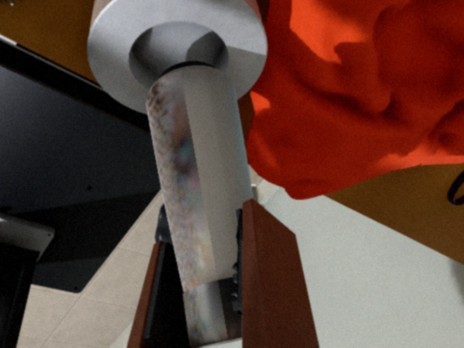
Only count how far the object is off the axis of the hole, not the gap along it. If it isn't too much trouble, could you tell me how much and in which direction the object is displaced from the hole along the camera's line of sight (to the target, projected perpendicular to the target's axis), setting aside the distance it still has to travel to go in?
8 mm away from the camera
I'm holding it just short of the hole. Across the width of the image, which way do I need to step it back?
To the left.
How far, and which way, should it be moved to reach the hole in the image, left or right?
4 mm left
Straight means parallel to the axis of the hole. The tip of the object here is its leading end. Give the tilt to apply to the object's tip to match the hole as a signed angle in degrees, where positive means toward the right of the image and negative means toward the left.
+5°
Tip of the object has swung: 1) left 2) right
1
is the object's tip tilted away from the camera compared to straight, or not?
no
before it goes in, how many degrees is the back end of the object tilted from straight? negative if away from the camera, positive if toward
-6°
